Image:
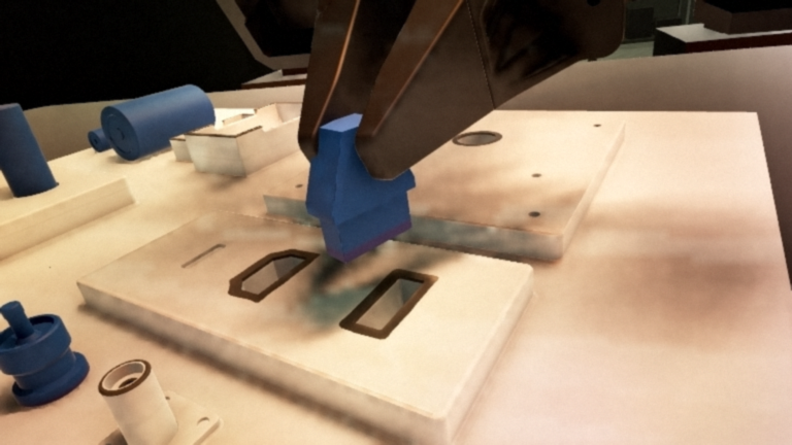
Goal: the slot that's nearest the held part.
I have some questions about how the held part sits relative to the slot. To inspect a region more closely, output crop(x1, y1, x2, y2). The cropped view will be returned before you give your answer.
crop(190, 30, 560, 400)
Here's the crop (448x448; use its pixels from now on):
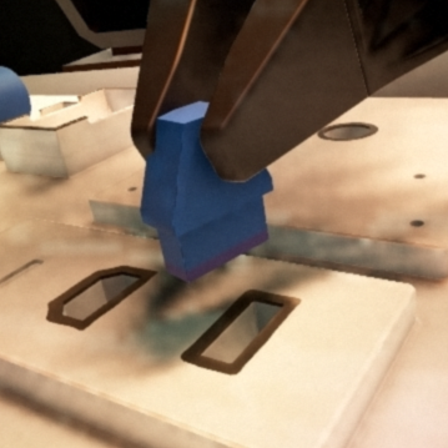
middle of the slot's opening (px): (243, 327)
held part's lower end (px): (219, 254)
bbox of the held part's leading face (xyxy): [166, 230, 269, 283]
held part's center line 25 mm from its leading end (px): (192, 116)
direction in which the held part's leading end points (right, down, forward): [0.14, 0.89, 0.44]
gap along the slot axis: 14.7 mm
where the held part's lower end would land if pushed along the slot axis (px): (231, 323)
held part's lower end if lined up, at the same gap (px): (231, 258)
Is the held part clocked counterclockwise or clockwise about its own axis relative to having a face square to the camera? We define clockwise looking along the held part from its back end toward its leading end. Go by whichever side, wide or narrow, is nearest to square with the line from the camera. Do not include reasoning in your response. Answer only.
counterclockwise
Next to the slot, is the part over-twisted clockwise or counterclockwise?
clockwise
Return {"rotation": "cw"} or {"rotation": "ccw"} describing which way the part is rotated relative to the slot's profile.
{"rotation": "cw"}
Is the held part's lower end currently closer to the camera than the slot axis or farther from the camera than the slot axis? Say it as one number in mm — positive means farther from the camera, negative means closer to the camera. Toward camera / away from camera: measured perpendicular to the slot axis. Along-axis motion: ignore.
+2.0
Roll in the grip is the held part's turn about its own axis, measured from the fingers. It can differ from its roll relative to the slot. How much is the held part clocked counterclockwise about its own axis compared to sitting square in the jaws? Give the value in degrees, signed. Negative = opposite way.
-20
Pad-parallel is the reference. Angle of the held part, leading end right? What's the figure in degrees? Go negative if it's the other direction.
0
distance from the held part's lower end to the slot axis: 2.9 mm
